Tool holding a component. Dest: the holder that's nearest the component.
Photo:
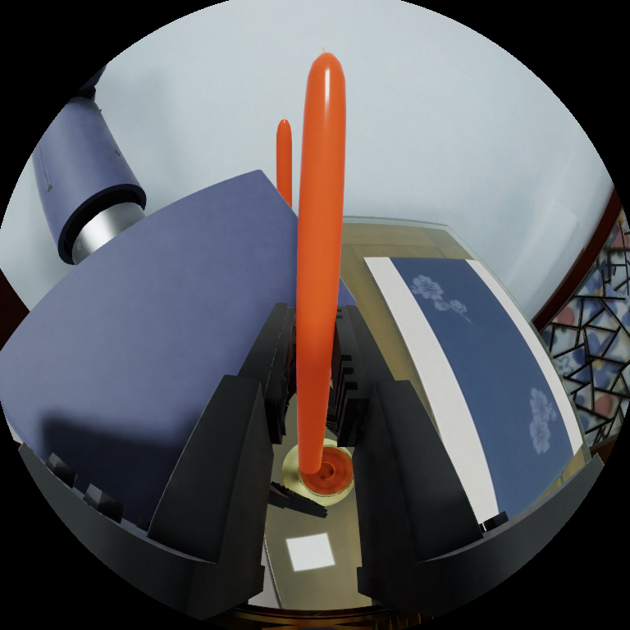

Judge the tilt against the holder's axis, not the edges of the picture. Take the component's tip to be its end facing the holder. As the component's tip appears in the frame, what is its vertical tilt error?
Tip tilted down
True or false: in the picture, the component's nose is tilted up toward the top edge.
False
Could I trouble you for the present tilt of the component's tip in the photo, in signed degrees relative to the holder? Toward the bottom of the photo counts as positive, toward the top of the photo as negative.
+24.1°
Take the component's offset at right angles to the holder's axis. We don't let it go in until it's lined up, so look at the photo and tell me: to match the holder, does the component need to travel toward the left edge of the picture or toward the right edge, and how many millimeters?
Toward the right edge, 10.9 mm
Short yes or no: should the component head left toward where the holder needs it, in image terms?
No
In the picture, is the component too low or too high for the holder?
It's too high in the picture.
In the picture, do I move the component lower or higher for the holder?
Move it lower in the picture.
